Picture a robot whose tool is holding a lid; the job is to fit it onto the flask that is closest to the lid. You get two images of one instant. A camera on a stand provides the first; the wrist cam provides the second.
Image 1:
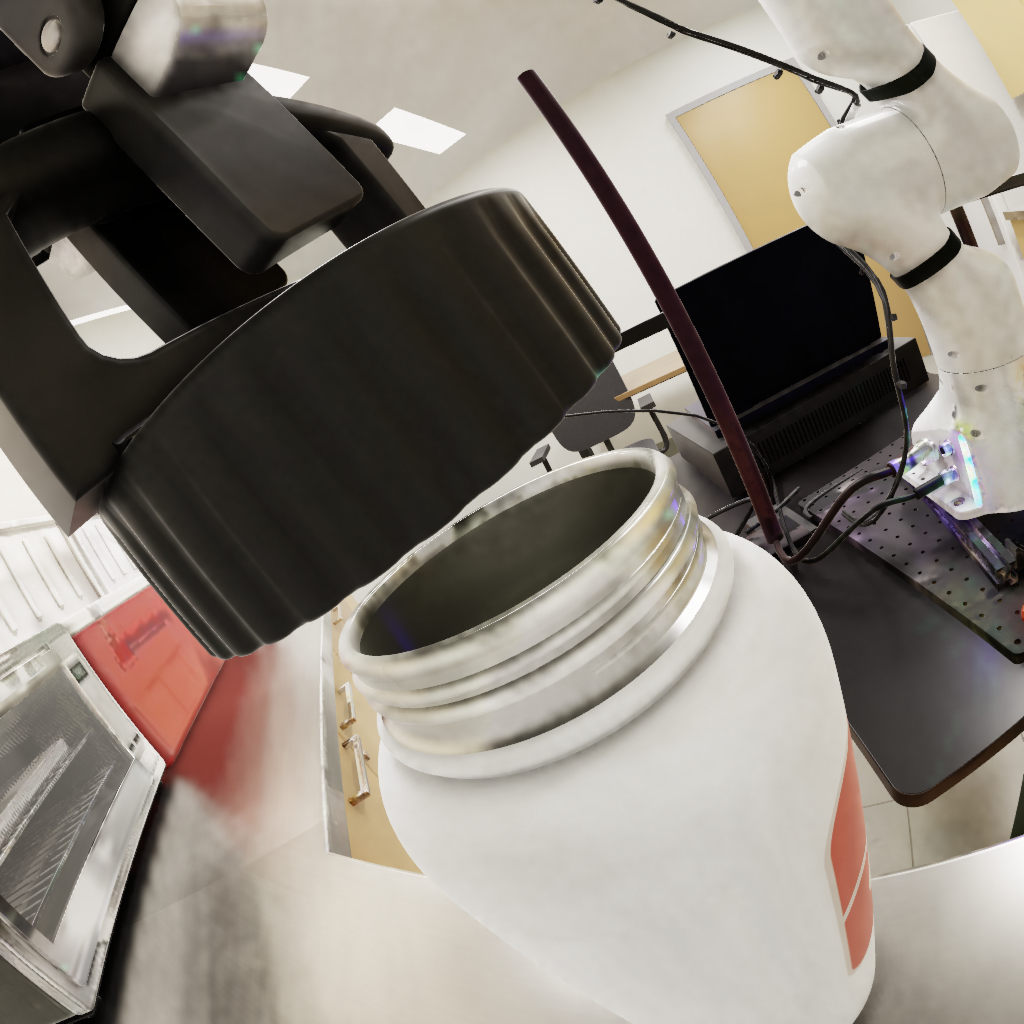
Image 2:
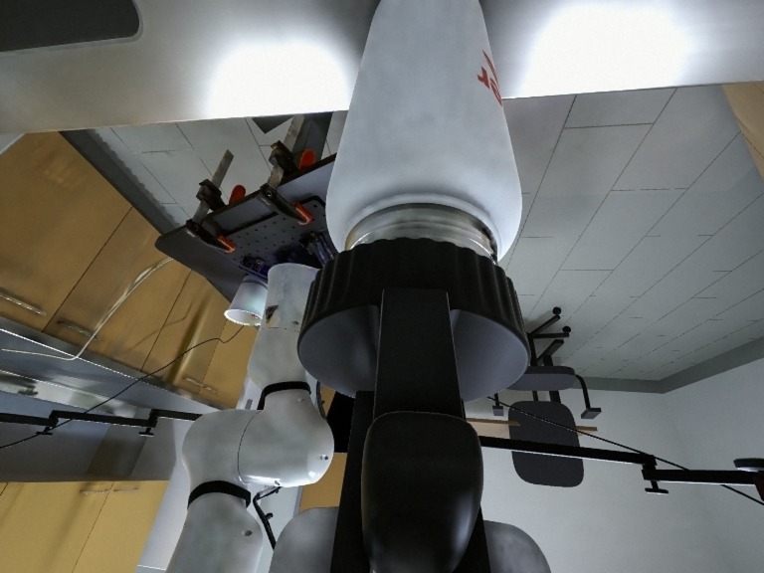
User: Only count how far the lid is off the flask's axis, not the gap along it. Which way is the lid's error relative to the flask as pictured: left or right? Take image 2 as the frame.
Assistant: Left
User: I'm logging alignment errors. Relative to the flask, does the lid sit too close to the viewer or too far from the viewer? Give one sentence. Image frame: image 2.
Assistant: It sits too close to the viewer.
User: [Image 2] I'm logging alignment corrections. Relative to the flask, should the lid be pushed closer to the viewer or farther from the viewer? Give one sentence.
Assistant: It should be pushed farther from the viewer.
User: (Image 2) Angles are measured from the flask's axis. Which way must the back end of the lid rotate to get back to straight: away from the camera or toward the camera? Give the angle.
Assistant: Away from the camera, 8°
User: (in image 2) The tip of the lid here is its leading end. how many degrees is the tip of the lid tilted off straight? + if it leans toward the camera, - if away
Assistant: -8°
